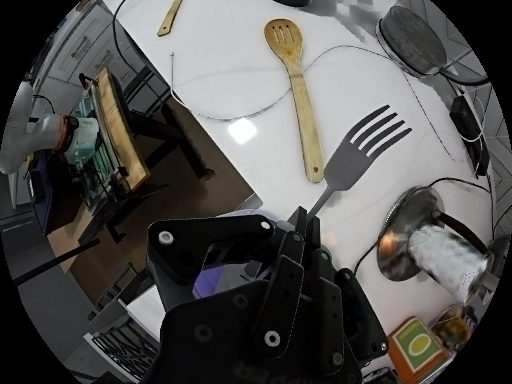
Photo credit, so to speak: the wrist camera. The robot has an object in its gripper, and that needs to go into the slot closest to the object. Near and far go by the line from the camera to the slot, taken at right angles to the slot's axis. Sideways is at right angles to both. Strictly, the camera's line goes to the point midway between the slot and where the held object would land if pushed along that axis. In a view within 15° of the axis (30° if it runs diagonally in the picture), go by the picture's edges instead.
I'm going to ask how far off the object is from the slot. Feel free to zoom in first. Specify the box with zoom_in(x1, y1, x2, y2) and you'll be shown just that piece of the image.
zoom_in(200, 210, 300, 310)
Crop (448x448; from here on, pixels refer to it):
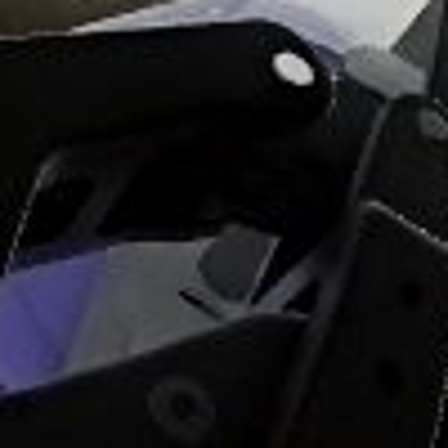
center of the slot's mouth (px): [217, 316]
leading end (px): [222, 295]
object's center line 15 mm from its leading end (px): [252, 268]
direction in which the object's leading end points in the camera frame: [-0.46, 0.73, 0.50]
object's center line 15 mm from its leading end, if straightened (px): [262, 257]
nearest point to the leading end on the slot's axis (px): [226, 308]
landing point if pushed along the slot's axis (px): [214, 303]
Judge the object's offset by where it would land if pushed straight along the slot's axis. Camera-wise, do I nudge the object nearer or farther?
nearer
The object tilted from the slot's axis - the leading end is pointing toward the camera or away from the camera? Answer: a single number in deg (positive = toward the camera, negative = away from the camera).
-22
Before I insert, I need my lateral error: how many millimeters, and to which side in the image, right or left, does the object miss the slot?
2.8 mm, left
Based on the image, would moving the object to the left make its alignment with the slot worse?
Yes
